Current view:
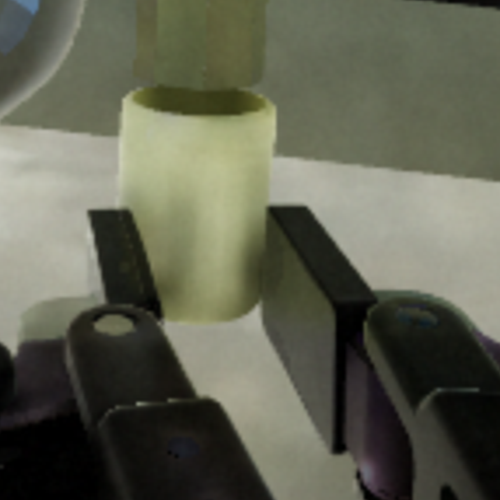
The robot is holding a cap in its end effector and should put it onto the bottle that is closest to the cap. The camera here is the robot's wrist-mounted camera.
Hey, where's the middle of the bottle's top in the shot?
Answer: (198, 77)
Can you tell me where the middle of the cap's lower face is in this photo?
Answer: (198, 98)
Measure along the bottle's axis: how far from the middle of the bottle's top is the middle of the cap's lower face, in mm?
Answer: 3.5 mm
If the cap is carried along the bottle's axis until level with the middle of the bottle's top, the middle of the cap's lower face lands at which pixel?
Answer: (199, 78)
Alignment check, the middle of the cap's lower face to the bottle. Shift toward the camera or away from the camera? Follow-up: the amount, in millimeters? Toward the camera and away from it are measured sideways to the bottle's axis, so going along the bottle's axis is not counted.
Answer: Hard to tell from this view: somewhere between 9.0 mm toward and 5.0 mm away. A closer look or another angle would help.
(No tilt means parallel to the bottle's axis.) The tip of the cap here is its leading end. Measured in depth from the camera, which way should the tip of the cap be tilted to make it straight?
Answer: Away from the camera
